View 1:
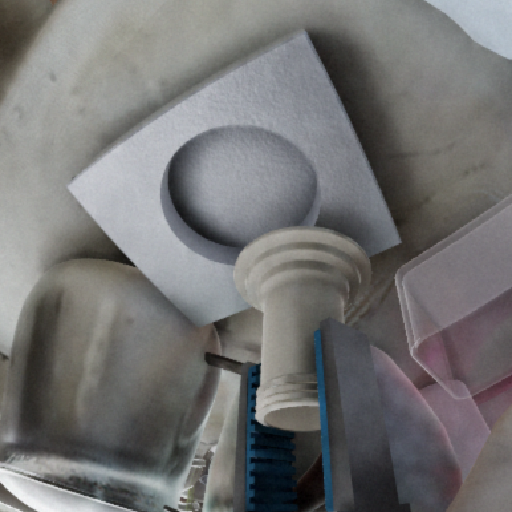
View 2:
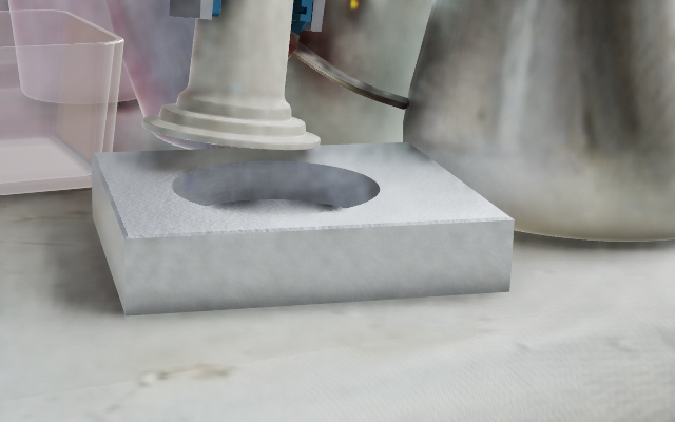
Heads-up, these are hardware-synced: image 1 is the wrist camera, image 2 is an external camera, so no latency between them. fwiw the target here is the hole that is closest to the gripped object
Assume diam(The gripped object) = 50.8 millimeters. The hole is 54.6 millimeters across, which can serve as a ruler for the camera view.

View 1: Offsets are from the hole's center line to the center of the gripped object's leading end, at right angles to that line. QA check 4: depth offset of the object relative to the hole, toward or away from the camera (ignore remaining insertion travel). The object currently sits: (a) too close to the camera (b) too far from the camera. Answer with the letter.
b

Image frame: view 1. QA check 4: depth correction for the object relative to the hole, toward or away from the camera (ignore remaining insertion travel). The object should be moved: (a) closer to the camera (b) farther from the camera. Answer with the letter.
a

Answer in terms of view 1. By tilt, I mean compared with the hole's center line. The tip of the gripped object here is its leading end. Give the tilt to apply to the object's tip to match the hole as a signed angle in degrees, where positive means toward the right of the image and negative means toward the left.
-4°

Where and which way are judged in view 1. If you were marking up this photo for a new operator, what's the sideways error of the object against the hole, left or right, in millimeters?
Right, 21.3 mm

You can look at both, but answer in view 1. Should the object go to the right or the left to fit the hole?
It should go to the left.

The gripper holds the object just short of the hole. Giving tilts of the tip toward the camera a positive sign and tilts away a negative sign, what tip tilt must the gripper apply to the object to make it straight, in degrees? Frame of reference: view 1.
-7°

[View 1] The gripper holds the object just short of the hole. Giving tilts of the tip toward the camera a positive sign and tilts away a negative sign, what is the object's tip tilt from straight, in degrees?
+7°
